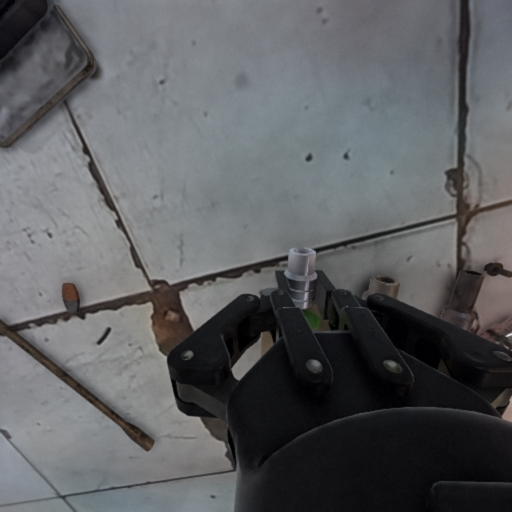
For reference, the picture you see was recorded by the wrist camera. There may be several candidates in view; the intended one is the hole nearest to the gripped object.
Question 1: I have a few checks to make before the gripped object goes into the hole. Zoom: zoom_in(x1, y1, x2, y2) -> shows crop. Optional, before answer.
zoom_in(230, 240, 340, 350)
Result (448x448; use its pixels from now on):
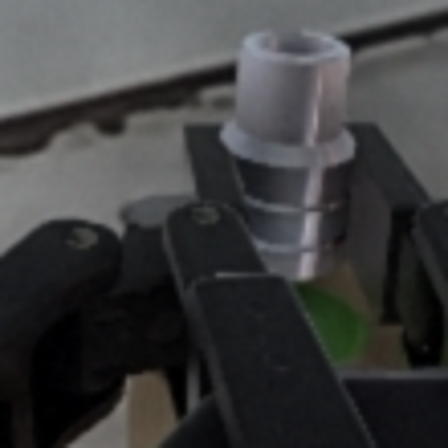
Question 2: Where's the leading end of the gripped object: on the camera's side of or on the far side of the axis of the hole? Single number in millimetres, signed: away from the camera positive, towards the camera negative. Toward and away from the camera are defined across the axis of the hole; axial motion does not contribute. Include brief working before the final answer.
Leading end at [279, 246], hole at [293, 321]
Gap along the axis ≈ 13.9 mm
Pushed straight in, it lands at [275, 307]
Its miss has a component of 11.4 px away from the camera
Scale that way ≈ 2.83 px/mm
Offset = 11.4 / 2.83 = 4.0 mm
Answer: 4.0
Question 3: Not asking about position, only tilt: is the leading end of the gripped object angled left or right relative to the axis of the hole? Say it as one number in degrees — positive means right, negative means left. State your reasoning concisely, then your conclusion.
Leading end at [279, 246]
30 mm back along its center line: [289, 106]
If it were straight, that would be at [290, 105]
The difference has a component of 0.8 px left
At about 5.43 px/mm, that's 0.8 / 5.43 = 0.1 mm
Its tail end leans asin(0.1 / 30) = 0° that way
Answer: 0
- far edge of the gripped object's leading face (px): [282, 216]
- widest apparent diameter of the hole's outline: 140 px
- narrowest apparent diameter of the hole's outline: 78 px
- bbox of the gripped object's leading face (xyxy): [214, 215, 347, 282]
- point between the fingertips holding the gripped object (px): [276, 167]
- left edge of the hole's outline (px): [225, 311]
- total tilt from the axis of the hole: 0 deg
